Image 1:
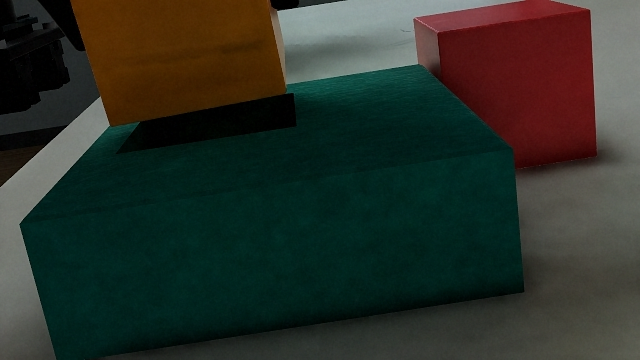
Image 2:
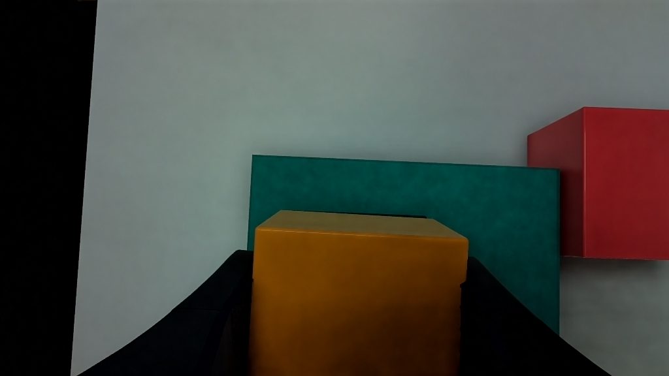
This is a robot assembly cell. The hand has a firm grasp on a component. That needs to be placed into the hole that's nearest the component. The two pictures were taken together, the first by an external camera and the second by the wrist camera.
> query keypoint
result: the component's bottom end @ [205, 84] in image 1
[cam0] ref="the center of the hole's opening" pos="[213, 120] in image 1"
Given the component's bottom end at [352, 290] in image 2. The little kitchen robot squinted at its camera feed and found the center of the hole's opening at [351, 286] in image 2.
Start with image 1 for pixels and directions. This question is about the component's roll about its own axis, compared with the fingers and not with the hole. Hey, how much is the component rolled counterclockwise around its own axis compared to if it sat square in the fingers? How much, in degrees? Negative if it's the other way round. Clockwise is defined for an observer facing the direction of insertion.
-1
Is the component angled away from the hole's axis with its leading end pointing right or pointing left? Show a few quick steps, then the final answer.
Leading end at [205, 84]
20 mm back along its center line: [184, 3]
If it were straight, that would be at [189, 1]
The difference has a component of 5.1 px left
At about 4.29 px/mm, that's 5.1 / 4.29 = 1.2 mm
Its rear end leans asin(1.2 / 20) = 3° that way, so its leading end points right
Answer: Right
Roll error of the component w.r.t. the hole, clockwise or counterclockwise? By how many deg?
1 degree clockwise
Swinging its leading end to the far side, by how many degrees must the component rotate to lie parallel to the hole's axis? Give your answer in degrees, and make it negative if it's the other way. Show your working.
If it were straight, the component would be seen about 81° from end-on
It's seen about 74° from end-on
Its rear end leans 81 - 74 = 7° to the near side, so its leading end points to the far side
Answer: -7
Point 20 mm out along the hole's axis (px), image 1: [198, 39]
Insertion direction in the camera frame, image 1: [0.15, 0.95, 0.29]
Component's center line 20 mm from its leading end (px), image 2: [353, 310]
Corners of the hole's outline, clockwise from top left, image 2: [281, 209], [427, 215], [423, 364], [273, 359]
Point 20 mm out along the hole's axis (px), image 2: [356, 293]
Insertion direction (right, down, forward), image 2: [-0.03, 0.09, 1.00]
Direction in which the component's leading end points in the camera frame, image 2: [0.02, -0.04, 1.00]
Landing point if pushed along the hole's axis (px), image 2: [350, 287]
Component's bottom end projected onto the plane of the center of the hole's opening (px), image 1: [212, 120]
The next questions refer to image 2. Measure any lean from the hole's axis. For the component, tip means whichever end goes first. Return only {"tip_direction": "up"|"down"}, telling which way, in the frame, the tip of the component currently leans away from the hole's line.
{"tip_direction": "up"}
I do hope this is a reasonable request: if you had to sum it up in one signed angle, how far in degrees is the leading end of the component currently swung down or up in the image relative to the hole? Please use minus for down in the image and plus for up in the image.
+7°
